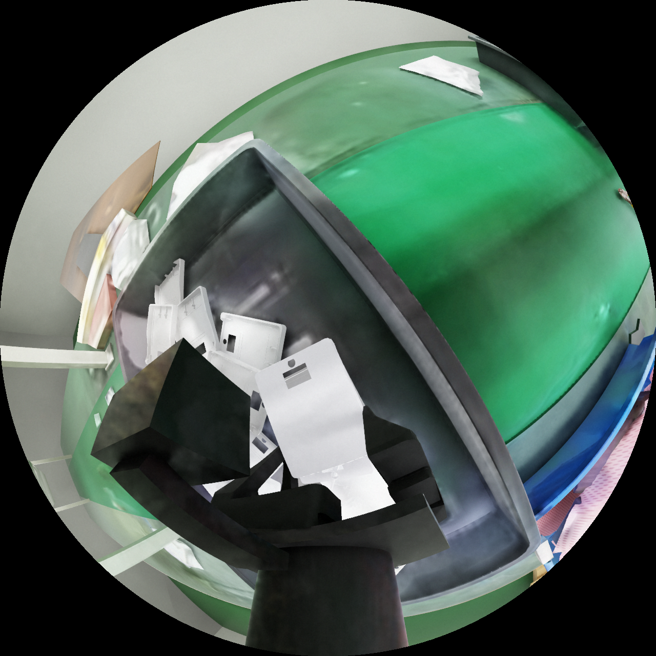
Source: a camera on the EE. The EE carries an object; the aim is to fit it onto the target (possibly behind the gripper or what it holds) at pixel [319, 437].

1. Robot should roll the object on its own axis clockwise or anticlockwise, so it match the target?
clockwise
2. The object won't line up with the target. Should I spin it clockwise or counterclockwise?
Spin it 7° clockwise.
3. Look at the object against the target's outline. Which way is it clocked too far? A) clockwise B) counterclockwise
B
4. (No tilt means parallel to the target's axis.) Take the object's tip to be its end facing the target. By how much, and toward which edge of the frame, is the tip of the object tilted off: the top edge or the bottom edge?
12° toward the bottom edge
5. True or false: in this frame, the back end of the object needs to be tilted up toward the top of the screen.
False
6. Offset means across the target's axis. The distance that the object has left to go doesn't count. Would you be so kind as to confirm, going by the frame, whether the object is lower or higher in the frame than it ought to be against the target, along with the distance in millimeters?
Higher, 27.4 mm
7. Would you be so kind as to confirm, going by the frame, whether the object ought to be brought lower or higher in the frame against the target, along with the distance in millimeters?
Lower, 27.4 mm
